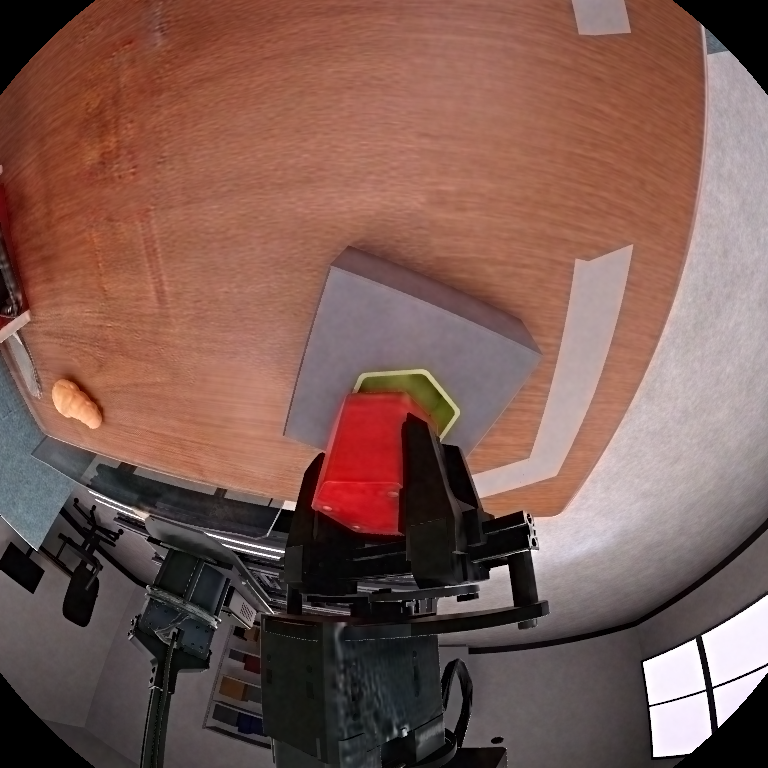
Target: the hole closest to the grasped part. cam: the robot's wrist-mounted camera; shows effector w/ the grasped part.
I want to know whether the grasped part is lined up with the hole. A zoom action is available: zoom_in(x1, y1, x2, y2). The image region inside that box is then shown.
zoom_in(280, 320, 540, 580)
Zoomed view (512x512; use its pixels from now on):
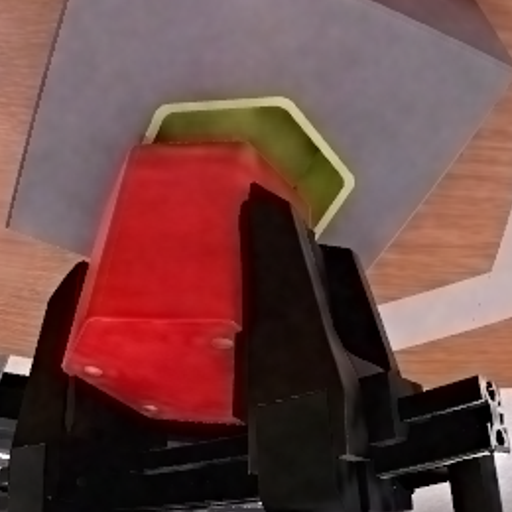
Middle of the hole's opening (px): [236, 189]
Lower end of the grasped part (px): [205, 211]
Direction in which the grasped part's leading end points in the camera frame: [0.11, -0.66, 0.74]
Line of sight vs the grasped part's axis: 49°
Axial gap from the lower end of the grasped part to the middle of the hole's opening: 4 mm
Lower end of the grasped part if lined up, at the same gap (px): [235, 202]
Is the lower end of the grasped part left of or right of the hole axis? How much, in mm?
6 mm left
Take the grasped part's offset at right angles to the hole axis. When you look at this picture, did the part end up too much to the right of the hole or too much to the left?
left
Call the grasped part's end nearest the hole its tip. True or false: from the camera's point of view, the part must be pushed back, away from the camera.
False
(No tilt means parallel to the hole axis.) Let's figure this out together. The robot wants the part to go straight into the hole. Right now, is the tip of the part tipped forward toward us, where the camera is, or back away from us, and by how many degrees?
Forward toward us, 6 degrees.
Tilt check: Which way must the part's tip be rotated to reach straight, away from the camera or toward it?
The tip must be rotated 6° away from the camera.
